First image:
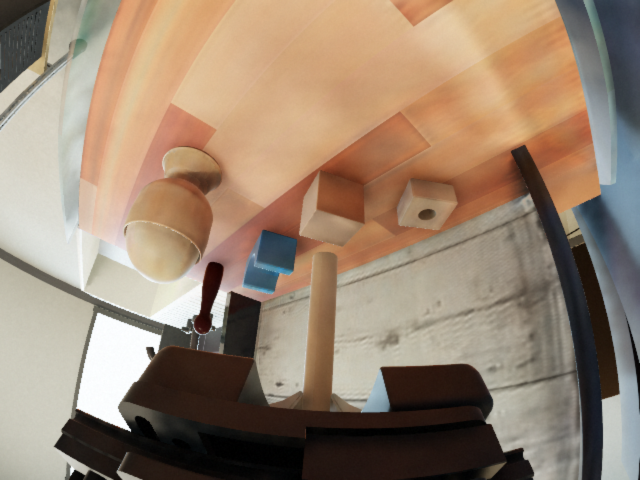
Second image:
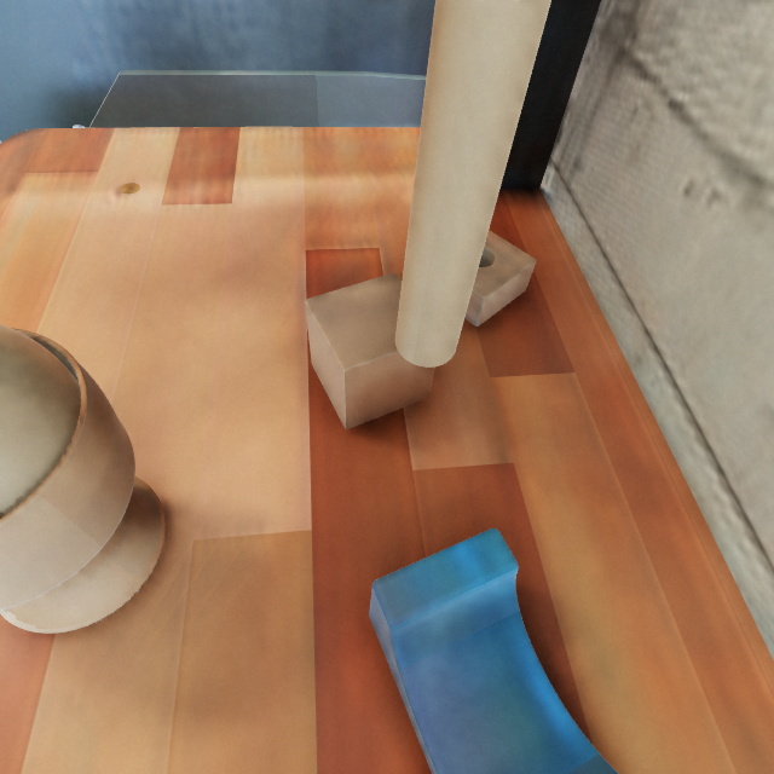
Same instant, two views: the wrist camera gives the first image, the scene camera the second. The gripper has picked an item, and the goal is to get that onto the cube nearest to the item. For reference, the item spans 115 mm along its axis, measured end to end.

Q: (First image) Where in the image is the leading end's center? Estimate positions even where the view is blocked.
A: x=325, y=257

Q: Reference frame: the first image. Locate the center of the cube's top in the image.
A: x=330, y=230

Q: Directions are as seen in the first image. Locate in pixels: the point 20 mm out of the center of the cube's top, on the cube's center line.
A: x=329, y=261

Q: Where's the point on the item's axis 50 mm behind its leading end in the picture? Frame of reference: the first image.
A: x=321, y=337

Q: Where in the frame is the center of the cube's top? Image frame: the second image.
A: x=371, y=316

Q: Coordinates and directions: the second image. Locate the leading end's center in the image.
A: x=425, y=343

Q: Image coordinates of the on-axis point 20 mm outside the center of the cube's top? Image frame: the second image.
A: x=373, y=260

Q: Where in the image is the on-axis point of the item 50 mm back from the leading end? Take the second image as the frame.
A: x=467, y=155

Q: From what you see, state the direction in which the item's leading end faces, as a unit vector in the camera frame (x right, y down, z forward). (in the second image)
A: [-0.08, 0.58, 0.81]

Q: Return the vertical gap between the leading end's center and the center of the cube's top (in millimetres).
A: 6.7 mm

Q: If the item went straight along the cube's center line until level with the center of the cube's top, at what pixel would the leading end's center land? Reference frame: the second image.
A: x=422, y=360

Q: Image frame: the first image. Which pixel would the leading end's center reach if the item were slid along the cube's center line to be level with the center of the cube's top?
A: x=325, y=247

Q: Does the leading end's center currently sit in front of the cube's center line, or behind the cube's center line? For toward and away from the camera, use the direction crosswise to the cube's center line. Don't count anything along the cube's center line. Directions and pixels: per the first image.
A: Behind

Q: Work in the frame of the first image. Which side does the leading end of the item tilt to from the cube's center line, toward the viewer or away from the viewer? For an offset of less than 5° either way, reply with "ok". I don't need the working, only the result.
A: ok

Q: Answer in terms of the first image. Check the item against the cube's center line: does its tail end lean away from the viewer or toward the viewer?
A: Away

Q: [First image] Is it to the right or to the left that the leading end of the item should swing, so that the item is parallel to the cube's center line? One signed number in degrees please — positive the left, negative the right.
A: -1

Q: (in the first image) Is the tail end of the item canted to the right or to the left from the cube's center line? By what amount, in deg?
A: Right, 1°

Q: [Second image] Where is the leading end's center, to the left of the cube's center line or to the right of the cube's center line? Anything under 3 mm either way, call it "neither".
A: Right
